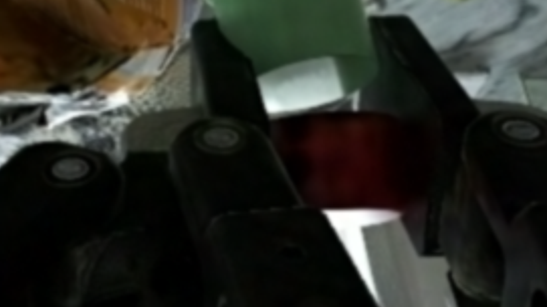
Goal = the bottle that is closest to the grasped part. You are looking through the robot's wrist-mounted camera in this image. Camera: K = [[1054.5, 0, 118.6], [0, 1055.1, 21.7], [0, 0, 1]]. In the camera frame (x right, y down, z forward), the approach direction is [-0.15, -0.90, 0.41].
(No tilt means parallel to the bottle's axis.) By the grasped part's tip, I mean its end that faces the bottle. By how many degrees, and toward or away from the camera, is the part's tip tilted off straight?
4.4 degrees, toward the camera.
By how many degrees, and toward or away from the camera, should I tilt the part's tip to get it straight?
4.4 degrees, away from the camera.
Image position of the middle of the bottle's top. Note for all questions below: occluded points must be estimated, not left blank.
[307, 85]
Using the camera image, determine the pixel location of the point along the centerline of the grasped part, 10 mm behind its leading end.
[324, 197]
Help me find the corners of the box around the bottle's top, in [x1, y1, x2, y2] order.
[235, 55, 379, 112]
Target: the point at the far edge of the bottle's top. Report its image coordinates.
[312, 107]
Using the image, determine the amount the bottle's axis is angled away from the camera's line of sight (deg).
71.0°
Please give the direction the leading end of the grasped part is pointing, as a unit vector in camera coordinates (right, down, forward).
[-0.05, -0.95, 0.32]
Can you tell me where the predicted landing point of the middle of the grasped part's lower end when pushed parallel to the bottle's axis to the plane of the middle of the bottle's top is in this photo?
[306, 86]
